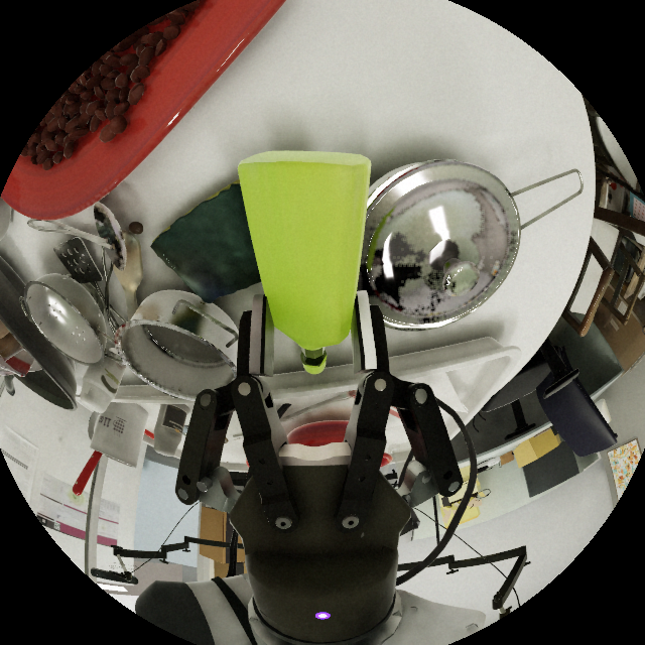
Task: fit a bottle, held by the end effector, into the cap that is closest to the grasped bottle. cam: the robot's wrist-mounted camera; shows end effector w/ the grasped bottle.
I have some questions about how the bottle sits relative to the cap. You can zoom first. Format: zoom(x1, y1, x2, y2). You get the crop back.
zoom(260, 290, 370, 400)
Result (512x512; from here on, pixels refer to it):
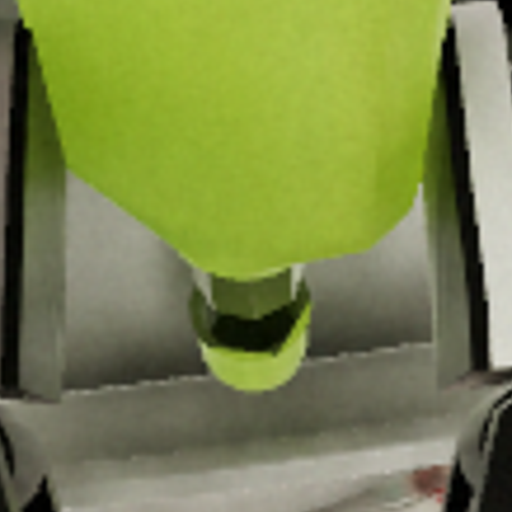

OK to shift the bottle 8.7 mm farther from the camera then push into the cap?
Not yet. Tilt the bottle's rear end 6° closer to the camera, pivoting on its leading end. Then make that move, and slide it straight in.
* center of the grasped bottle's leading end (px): (248,272)
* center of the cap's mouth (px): (250,305)
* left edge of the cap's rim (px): (200,310)
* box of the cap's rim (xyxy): [200, 261, 299, 351]
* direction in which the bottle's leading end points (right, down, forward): [0.01, 0.62, 0.79]
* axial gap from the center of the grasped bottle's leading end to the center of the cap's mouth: 29.9 mm
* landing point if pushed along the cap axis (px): (257,354)
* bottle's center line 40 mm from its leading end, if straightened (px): (231,102)
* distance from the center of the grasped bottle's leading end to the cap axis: 8.7 mm
